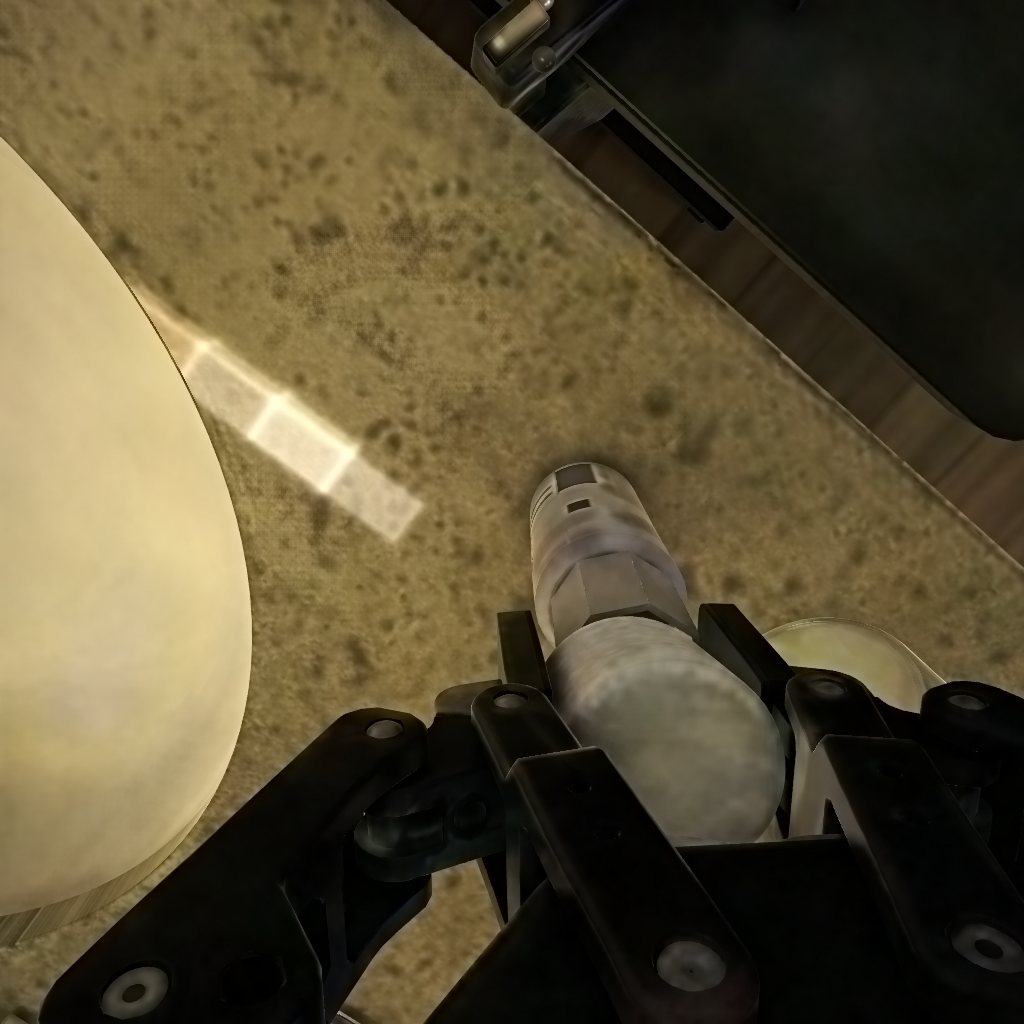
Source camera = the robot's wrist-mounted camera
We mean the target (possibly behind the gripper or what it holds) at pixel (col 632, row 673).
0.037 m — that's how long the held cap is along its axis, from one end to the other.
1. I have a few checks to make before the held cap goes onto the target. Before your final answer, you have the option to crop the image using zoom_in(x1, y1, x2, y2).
zoom_in(460, 490, 870, 900)
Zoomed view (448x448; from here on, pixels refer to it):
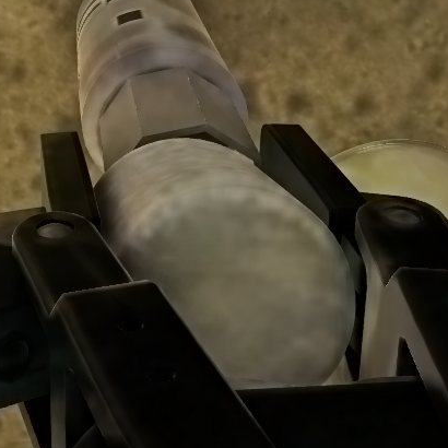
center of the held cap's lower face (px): (179, 233)
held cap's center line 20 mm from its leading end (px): (204, 270)
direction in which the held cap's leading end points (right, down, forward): [-0.05, -0.05, 1.00]
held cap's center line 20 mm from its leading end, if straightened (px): (196, 296)
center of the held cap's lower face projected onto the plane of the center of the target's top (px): (175, 216)

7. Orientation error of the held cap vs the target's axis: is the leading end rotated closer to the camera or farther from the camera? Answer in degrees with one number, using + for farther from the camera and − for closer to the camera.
+11

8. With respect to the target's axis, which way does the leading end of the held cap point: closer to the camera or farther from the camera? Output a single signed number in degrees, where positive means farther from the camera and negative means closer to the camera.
+11

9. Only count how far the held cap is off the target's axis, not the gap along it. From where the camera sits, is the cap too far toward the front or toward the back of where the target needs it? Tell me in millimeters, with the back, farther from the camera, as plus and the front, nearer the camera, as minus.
+2.4 mm

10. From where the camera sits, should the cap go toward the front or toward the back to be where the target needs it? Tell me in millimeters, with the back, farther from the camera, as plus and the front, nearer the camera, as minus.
-2.4 mm

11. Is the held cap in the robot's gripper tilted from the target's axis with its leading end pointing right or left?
left

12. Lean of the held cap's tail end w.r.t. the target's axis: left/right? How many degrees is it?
7 degrees right
